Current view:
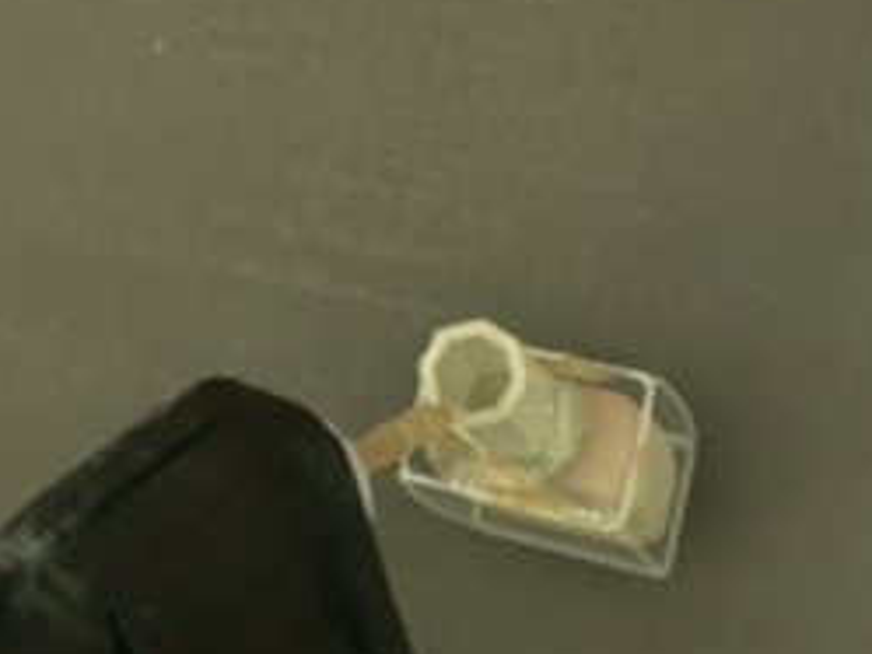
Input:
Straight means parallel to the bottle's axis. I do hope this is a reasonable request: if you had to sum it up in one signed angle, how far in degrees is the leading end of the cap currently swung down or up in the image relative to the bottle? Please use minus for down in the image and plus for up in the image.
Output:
+24°

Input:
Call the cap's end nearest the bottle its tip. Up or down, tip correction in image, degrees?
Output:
Down 24°

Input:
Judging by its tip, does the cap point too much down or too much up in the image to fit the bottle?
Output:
up

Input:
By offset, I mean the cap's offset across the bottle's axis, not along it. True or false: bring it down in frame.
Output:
False

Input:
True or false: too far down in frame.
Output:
True

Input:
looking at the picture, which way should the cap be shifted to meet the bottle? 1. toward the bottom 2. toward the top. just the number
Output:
2

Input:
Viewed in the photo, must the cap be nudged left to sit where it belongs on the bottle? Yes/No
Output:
No

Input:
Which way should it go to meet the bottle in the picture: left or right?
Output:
Right

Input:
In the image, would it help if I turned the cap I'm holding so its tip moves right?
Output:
No
